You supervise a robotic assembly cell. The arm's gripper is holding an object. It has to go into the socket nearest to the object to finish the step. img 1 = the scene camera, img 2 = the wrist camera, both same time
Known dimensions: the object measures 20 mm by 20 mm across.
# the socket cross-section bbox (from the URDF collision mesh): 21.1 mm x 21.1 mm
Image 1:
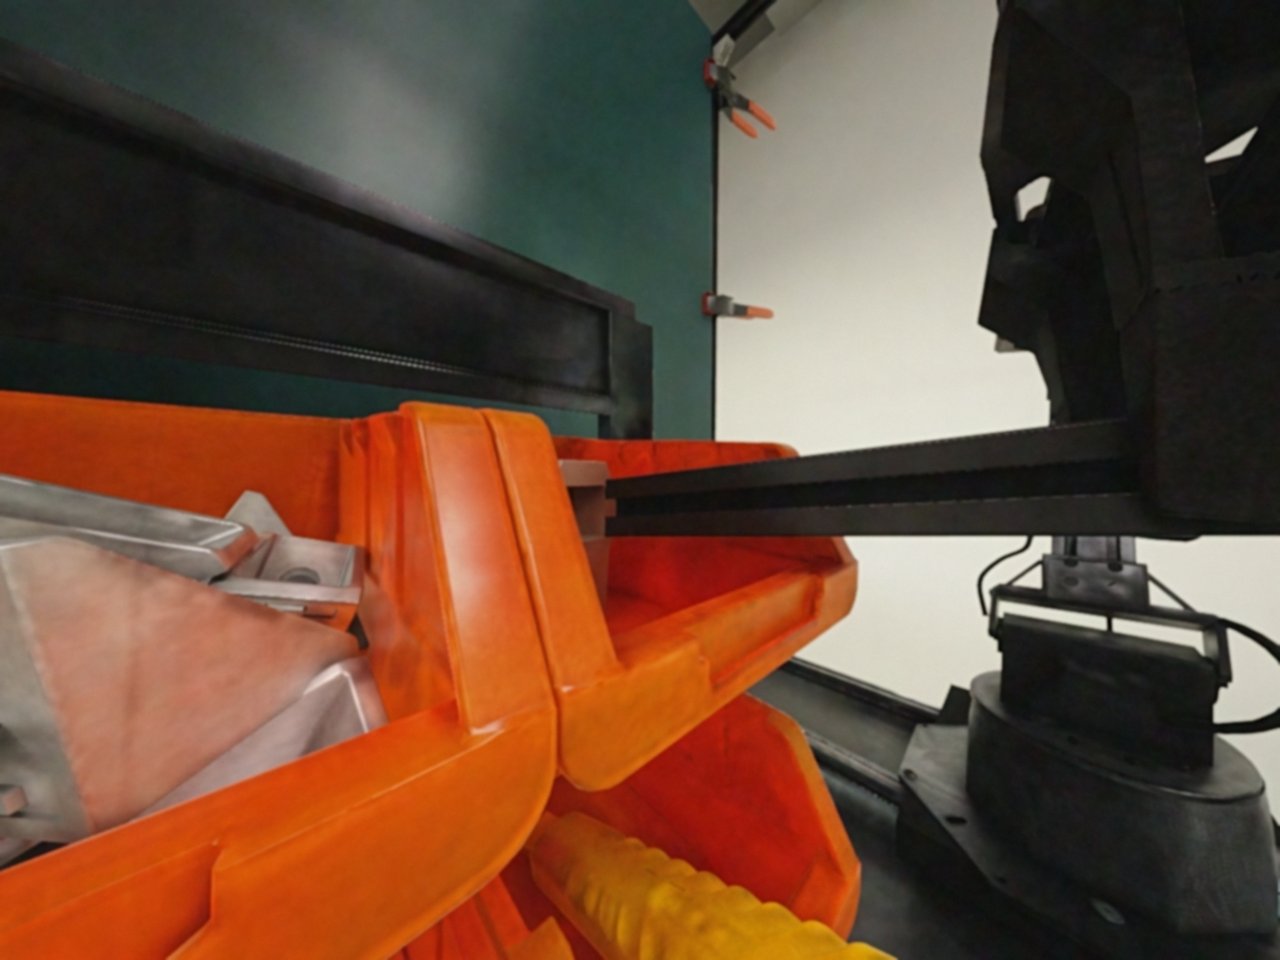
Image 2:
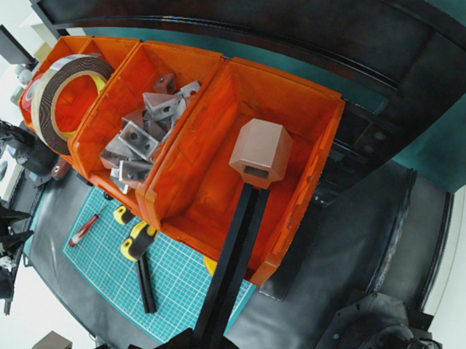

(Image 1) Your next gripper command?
Swing the object's back end 6 deg down in the image, pivoting on its leading end. Turn it 7 deg counterclockwise, as seen from its back end. Shift the object 2.8 mm down in the image and 4.0 mm closer to the camera. Then slide it straight in.
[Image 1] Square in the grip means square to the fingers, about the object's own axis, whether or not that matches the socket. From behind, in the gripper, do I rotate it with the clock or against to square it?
with
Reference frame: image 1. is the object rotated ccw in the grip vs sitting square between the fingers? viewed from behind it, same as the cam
yes
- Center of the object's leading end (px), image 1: [623, 509]
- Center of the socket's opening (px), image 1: [585, 513]
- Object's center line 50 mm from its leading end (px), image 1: [759, 501]
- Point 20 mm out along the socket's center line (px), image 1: [626, 517]
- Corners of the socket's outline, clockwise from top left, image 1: [564, 486], [604, 485], [604, 538], [563, 545]
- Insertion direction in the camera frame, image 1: [-0.80, -0.02, 0.60]
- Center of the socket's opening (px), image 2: [255, 172]
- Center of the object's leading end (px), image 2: [255, 190]
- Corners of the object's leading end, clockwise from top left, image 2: [244, 182], [270, 190], [265, 197], [241, 190]
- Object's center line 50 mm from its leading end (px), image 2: [235, 253]
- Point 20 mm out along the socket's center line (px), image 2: [248, 195]
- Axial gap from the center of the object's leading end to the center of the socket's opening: 14.8 mm
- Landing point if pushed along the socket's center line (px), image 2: [260, 172]
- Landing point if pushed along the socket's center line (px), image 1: [593, 507]
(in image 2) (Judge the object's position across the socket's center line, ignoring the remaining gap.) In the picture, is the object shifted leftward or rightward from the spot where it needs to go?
It's shifted rightward.
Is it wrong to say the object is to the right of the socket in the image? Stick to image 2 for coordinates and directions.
No
